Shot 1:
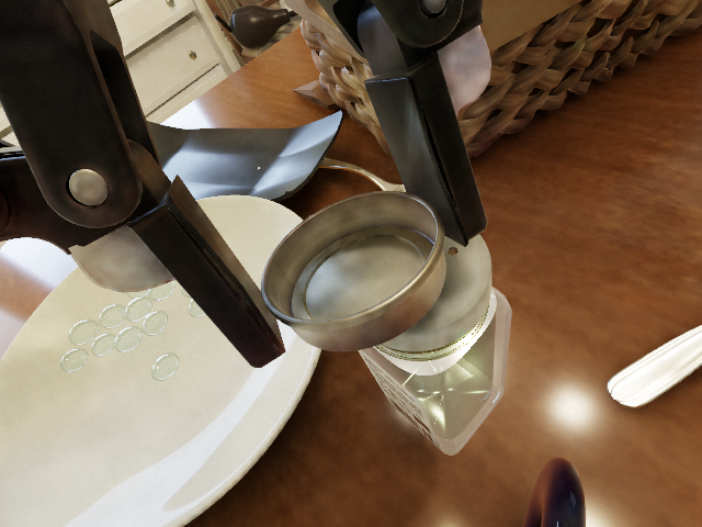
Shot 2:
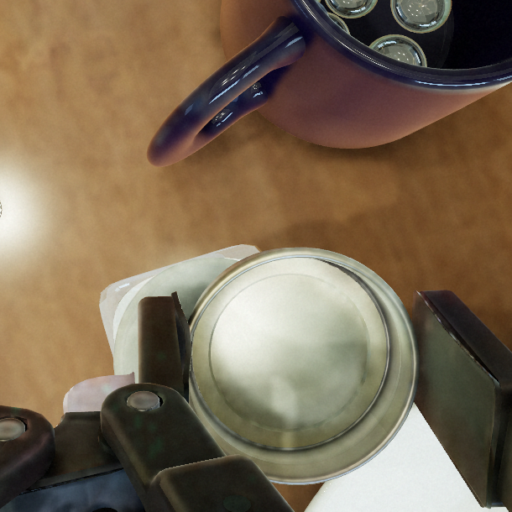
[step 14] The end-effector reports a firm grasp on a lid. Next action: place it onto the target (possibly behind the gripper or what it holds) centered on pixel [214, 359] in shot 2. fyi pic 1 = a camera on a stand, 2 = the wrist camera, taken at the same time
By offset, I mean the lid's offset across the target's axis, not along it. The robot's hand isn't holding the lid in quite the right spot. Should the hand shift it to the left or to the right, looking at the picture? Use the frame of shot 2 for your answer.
It should shift it to the left.

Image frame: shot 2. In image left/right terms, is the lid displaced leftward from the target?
No

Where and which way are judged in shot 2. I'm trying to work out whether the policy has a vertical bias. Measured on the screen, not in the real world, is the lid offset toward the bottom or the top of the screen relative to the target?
Top

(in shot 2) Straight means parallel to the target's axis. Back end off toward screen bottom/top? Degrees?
Toward screen bottom, 11°

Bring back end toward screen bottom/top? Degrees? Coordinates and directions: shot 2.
Toward screen top, 11°

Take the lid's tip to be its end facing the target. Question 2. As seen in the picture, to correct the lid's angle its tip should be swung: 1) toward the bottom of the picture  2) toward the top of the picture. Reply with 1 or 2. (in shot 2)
1
